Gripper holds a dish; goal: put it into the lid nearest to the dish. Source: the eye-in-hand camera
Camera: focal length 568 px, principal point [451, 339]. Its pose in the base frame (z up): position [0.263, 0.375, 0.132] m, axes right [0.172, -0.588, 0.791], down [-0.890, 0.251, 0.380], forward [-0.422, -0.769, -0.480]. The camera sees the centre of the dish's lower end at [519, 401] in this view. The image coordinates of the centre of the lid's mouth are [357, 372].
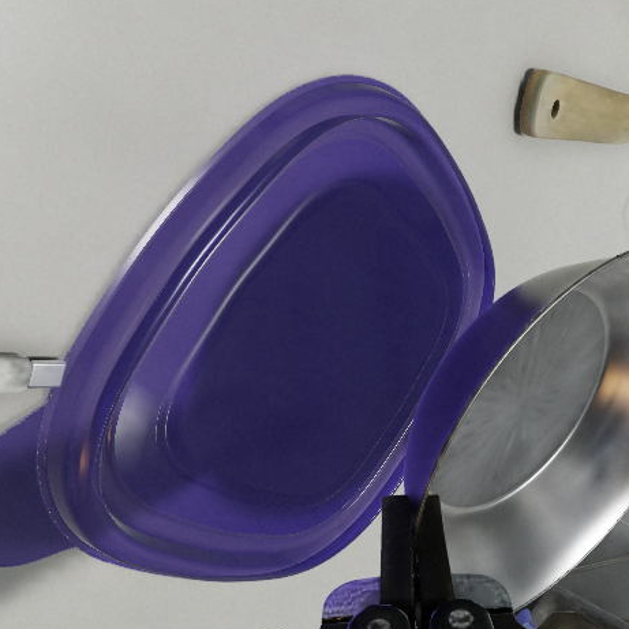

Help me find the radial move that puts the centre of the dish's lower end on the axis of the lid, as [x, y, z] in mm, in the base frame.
[-7.5, 20.3, 0.0]
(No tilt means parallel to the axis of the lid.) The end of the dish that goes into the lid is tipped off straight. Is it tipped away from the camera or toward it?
away
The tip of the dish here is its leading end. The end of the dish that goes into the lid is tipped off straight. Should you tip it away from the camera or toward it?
toward
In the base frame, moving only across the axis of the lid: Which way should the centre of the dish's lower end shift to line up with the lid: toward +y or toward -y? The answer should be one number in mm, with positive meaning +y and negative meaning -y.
20.3
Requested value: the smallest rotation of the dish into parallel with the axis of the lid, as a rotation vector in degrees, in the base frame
[13, 1, 0]
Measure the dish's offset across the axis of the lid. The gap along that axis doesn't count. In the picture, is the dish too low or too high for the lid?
It's too high in the picture.
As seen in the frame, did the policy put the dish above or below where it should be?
Above
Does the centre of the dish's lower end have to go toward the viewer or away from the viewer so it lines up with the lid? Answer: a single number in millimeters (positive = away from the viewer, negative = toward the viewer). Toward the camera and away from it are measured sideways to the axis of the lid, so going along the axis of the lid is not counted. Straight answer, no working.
-12.6
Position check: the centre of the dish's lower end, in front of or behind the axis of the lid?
Behind
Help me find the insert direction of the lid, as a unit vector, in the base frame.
[0.00, 0.00, -1.00]
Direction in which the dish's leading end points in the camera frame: [-0.63, -0.45, 0.63]
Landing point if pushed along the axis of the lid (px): [398, 339]
